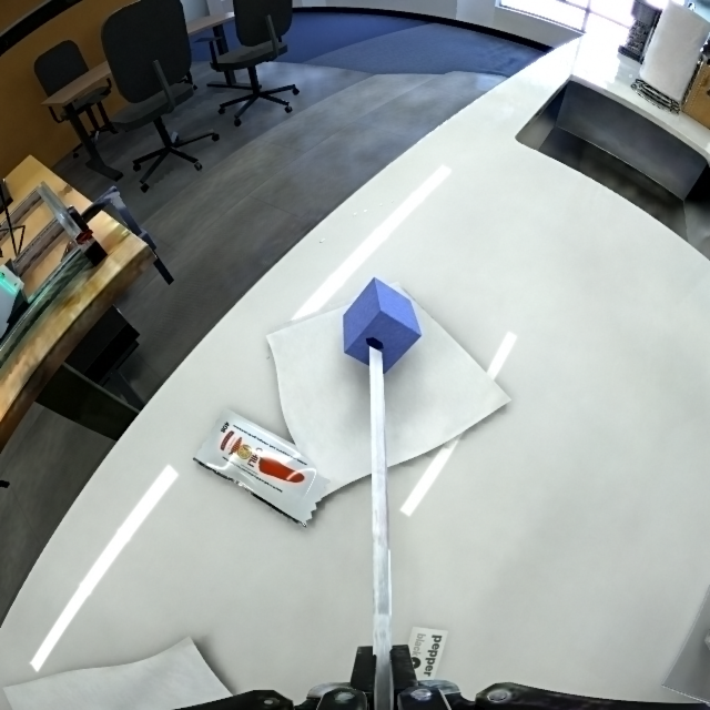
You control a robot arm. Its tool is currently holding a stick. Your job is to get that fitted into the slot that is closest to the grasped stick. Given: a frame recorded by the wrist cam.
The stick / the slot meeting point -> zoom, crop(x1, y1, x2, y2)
crop(320, 290, 440, 410)
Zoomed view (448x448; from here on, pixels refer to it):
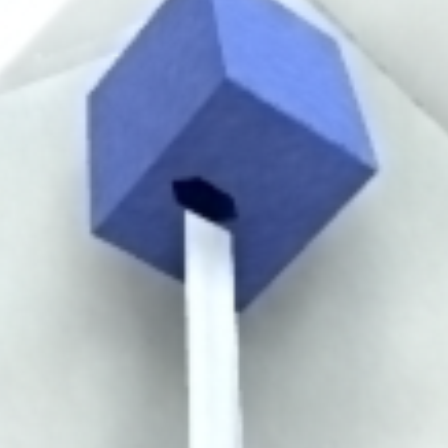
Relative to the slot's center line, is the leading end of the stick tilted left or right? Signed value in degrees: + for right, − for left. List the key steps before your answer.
Leading end at (207, 221)
30 mm back along its center line: (213, 382)
If it were straight, that would be at (227, 360)
The difference has a component of 16.3 px left
At about 7.63 px/mm, that's 16.3 / 7.63 = 2.1 mm
Its back end leans asin(2.1 / 30) = 4° that way, so its leading end points right
Answer: 4
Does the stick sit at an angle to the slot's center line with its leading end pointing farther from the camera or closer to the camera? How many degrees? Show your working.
If it were straight, the stick would be seen about 38° from end-on
It's seen about 45° from end-on
Its back end leans 45 - 38 = 7° farther from the camera, so its leading end points closer to the camera
Answer: closer, 7°
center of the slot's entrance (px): (205, 200)
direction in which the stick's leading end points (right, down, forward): [0.01, -0.72, 0.70]
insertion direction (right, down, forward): [-0.04, -0.62, 0.79]
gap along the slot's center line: 8.4 mm
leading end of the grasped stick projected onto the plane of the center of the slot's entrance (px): (203, 188)
